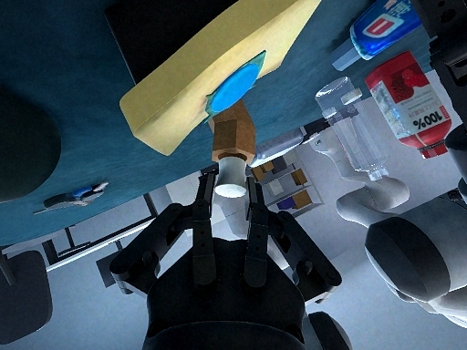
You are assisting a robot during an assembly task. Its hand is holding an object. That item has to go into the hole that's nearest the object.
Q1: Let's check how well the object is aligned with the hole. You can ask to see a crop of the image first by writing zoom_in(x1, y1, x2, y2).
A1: zoom_in(190, 130, 290, 230)
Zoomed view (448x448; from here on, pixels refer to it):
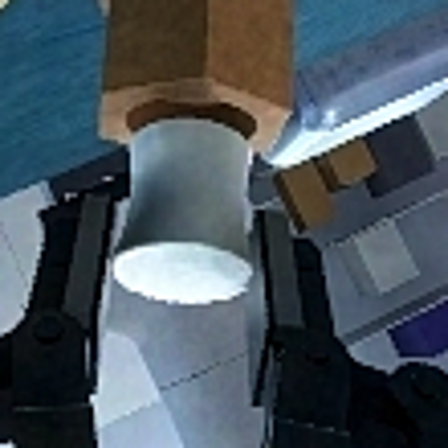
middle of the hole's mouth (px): (191, 125)
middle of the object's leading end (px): (190, 153)
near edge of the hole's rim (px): (192, 97)
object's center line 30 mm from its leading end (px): (182, 272)
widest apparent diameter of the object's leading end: 122 px
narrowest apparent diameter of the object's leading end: 65 px
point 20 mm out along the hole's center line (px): (186, 204)
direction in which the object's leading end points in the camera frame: [0.05, -0.88, 0.48]
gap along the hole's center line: 9.1 mm
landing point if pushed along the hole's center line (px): (192, 116)
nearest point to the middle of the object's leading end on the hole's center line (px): (189, 160)
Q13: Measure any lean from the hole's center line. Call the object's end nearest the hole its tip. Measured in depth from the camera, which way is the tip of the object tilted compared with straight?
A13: Away from the camera
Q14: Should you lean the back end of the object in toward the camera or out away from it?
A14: away
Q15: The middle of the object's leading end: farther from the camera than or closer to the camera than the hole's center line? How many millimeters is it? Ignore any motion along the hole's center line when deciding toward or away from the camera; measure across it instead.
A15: Hard to tell from this view: somewhere between 9.0 mm closer and 2.0 mm farther. I'd look again from closer, or from another side.
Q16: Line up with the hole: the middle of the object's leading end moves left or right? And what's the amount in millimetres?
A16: left, 0.3 mm
